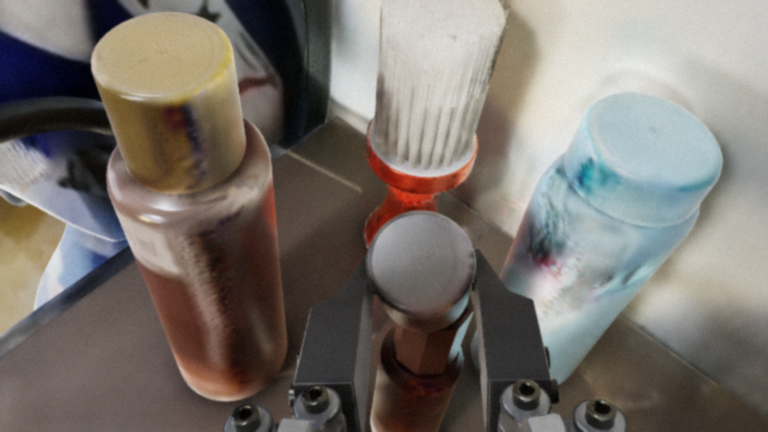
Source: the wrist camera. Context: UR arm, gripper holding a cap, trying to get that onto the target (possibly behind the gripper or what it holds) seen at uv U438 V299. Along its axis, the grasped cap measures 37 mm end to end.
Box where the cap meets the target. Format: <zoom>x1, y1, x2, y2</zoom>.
<zoom>310, 130, 540, 360</zoom>
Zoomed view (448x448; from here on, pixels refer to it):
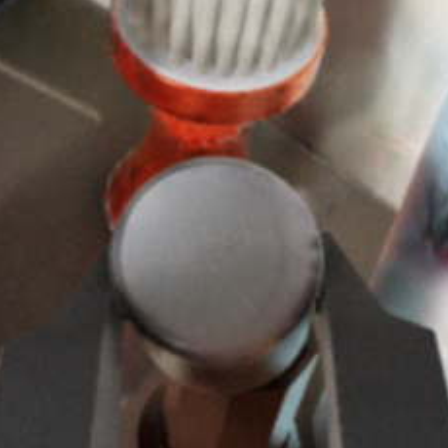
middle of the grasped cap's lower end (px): (222, 306)
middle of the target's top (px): (249, 330)
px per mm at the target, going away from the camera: 5.1
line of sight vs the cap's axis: 12°
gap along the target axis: 5.8 mm
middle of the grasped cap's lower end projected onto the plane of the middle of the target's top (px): (217, 324)
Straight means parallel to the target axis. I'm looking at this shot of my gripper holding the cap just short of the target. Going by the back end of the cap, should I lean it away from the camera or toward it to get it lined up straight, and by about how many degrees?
Away from the camera, 22°
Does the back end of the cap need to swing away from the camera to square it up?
Yes
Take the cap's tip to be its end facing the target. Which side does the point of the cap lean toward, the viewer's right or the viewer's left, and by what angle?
The viewer's right, 4°
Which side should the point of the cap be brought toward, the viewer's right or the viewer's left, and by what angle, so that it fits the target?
The viewer's left, 4°
